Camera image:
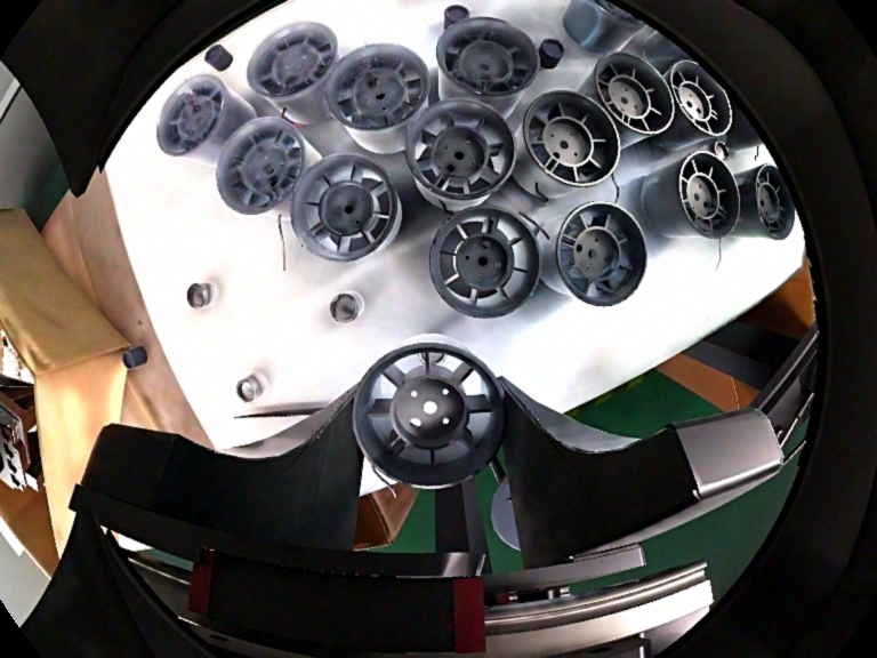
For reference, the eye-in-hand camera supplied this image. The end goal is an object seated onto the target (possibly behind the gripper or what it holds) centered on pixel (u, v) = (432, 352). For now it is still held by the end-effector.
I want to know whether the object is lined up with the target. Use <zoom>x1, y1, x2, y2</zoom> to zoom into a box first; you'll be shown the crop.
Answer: <zoom>320, 290, 520, 490</zoom>
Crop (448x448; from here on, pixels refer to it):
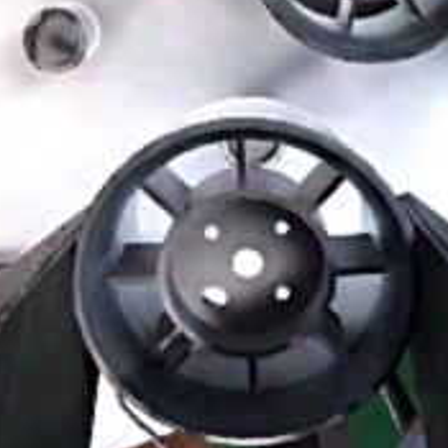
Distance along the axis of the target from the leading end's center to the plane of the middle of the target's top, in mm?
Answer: Unclear at this size: roughly 22 to 44 mm. A closer look would help.
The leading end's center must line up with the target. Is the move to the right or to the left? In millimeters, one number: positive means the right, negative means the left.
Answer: 0.5
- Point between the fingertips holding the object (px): [246, 193]
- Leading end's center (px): [249, 215]
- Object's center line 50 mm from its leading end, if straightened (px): [246, 324]
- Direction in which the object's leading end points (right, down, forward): [-0.01, -0.09, 1.00]
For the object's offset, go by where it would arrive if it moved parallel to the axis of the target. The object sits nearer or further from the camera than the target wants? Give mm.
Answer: Further, 5.7 mm.
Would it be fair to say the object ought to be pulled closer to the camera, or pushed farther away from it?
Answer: pulled
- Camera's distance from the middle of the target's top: 21.2 cm
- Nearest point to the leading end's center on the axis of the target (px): [252, 190]
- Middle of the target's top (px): [253, 140]
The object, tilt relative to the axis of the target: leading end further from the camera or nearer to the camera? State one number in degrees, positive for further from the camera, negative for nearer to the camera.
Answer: 6
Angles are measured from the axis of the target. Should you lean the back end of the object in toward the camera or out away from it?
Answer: away
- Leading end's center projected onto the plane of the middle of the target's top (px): [250, 161]
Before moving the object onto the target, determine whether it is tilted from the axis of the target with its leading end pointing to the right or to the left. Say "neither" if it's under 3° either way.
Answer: neither
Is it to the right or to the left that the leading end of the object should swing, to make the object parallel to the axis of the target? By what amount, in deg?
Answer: 0°
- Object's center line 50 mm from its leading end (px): [246, 294]
